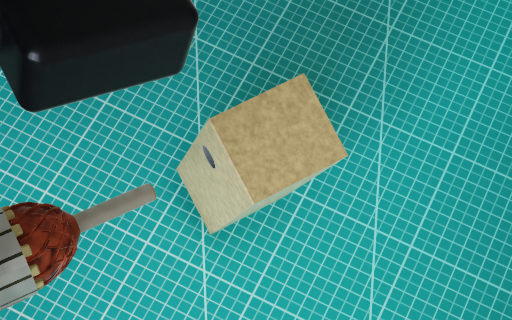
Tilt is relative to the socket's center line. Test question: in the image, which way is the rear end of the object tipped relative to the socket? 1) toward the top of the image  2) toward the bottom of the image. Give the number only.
1
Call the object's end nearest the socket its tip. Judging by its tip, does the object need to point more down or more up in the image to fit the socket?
up
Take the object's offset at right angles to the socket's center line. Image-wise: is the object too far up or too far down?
Too far down
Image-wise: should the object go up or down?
Up
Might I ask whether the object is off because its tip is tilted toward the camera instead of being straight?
No
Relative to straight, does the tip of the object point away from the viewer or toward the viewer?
away
